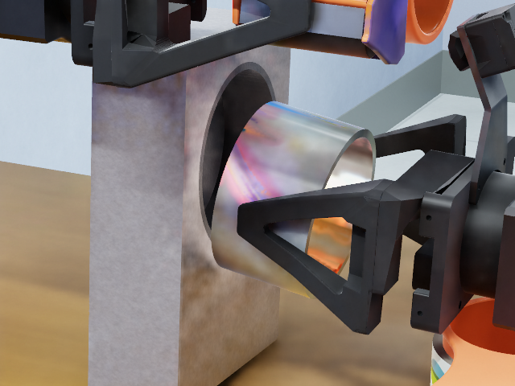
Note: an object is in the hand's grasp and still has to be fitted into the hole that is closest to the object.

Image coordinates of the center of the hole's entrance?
(240, 156)
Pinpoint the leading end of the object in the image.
(251, 185)
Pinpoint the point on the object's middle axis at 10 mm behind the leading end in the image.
(270, 191)
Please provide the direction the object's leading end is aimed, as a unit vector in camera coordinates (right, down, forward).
[-0.90, -0.30, 0.33]
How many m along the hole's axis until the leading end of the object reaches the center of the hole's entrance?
0.0072 m
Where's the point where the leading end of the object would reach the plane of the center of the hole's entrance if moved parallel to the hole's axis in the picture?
(237, 183)
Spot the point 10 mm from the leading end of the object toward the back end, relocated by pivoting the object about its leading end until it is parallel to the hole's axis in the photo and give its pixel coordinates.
(270, 188)
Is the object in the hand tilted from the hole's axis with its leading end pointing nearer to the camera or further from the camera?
nearer
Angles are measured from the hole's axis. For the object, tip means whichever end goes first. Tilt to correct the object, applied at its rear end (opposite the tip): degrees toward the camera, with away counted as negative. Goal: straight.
3°
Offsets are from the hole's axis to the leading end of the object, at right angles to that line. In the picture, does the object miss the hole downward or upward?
It misses downward in the picture.
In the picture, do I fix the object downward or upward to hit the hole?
Fix it upward in the picture.
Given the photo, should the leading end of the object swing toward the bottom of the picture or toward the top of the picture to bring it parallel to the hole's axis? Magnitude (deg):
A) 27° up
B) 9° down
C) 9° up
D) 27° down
B
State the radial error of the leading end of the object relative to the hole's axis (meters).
0.0128
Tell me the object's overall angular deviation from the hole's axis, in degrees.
9
